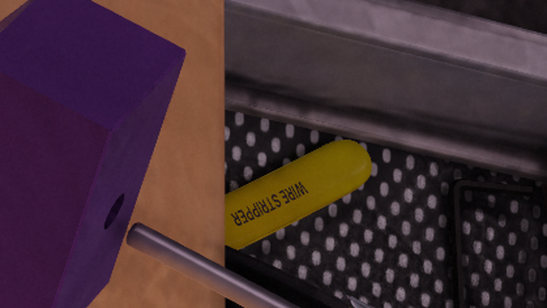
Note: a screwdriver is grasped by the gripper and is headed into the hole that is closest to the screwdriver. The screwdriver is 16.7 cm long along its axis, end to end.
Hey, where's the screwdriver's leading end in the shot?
[130, 231]
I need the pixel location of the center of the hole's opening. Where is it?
[114, 211]
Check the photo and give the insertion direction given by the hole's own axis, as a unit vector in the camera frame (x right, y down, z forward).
[-0.86, -0.46, 0.22]
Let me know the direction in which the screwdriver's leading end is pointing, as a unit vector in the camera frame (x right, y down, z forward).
[-0.86, -0.45, 0.24]
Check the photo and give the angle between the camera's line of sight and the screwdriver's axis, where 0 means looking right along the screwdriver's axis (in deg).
77 deg
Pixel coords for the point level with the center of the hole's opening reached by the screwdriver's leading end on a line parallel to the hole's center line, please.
[115, 224]
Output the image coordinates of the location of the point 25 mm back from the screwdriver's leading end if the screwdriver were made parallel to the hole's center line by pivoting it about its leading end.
[250, 296]
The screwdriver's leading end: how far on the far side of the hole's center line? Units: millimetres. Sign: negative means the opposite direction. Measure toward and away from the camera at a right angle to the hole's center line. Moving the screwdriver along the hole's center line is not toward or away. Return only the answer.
+6.6
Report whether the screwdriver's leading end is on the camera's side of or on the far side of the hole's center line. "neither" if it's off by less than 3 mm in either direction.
far side
